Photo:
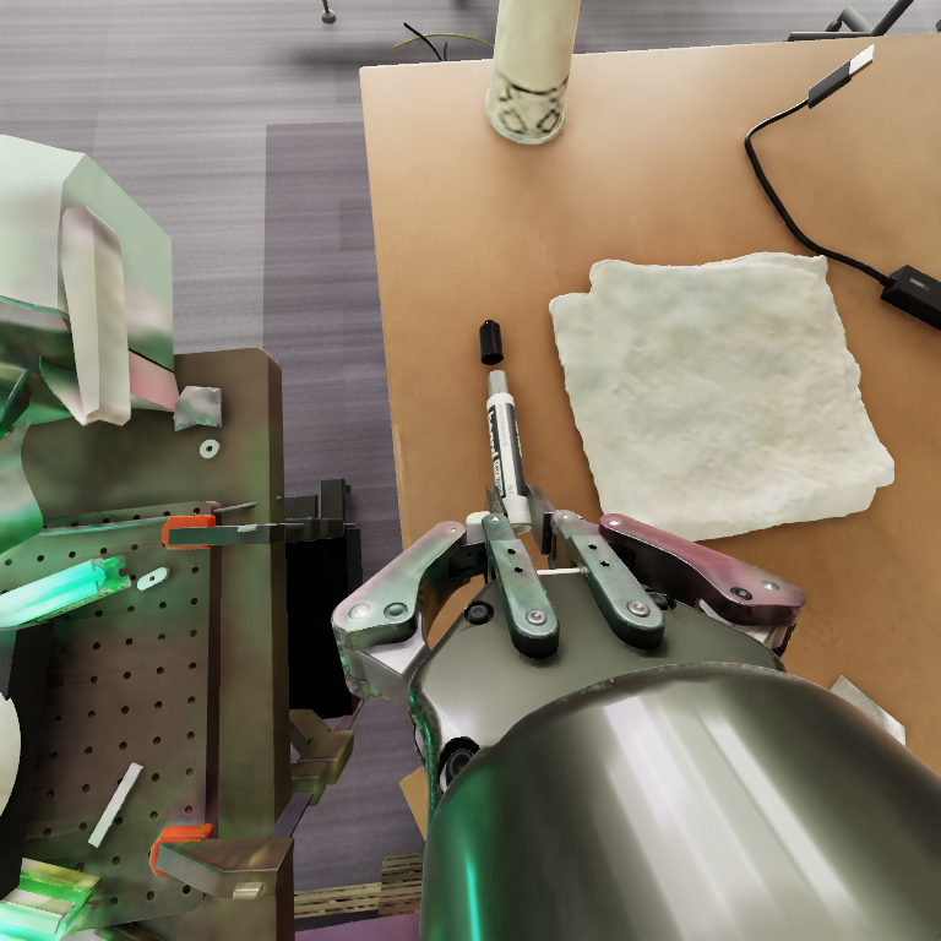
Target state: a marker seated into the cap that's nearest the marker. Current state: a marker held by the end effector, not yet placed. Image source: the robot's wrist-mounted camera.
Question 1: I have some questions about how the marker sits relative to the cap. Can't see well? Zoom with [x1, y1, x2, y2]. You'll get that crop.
[440, 300, 570, 430]
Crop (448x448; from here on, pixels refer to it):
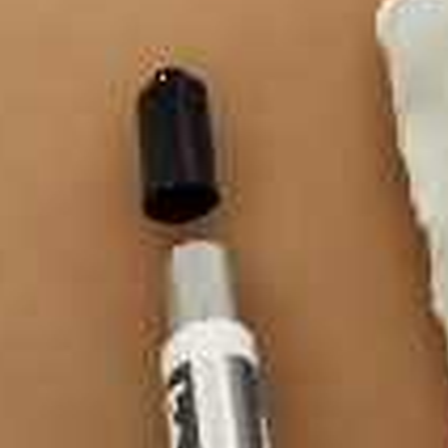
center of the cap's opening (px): (181,203)
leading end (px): (196,264)
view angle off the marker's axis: 43°
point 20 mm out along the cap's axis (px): (188,290)
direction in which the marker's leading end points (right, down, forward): [-0.05, -0.86, 0.50]
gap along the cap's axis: 0.0143 m
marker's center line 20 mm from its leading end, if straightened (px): (204,354)
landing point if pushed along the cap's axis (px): (190,202)

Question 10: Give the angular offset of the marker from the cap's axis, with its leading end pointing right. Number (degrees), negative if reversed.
-1

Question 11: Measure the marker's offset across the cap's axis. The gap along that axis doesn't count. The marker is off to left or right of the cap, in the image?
Right

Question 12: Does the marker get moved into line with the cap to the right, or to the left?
left

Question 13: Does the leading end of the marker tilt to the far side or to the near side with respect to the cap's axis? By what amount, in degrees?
21° to the far side

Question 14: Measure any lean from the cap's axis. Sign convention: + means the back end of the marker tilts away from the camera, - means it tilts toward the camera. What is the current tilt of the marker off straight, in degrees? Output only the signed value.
-21
